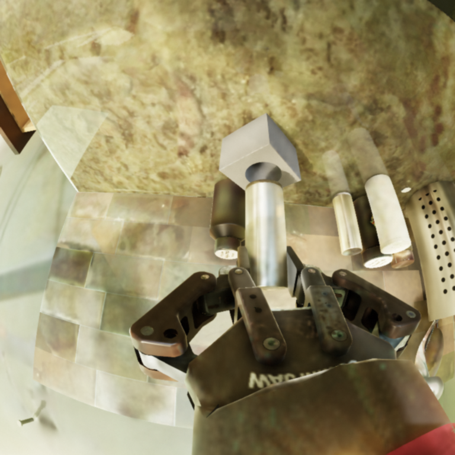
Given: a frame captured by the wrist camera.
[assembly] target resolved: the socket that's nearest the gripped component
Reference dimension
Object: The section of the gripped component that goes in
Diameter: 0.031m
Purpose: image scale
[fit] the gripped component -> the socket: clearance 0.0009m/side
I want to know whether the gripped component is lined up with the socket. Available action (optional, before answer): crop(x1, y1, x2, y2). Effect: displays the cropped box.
crop(180, 130, 390, 340)
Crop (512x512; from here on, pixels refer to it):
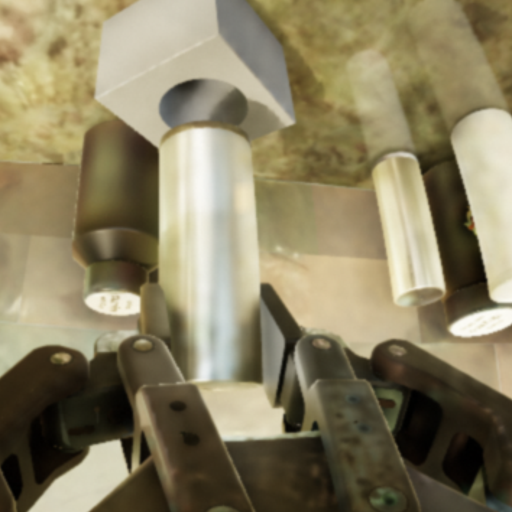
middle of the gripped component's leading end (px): x=204, y=144
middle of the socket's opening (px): x=203, y=109
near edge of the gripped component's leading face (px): x=203, y=119
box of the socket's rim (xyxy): [158, 78, 248, 136]
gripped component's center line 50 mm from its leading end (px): x=209, y=289
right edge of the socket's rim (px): x=248, y=108
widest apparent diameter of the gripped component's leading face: 92 px
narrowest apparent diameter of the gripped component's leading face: 47 px
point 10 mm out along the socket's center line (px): x=204, y=130
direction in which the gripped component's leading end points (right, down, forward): [0.03, -0.93, 0.36]
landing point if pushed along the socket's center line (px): x=203, y=99

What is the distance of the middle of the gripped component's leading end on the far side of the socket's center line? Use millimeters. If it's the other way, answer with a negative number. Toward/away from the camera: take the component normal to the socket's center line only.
-5.5

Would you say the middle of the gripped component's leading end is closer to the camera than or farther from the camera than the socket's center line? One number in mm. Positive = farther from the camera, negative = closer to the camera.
-5.5

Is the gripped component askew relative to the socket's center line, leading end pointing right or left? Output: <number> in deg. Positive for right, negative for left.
-1

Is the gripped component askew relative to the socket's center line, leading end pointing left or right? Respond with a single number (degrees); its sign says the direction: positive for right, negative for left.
-1

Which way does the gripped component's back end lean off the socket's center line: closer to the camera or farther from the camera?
farther

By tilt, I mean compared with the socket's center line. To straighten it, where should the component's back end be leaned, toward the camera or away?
It should be leaned toward the camera.
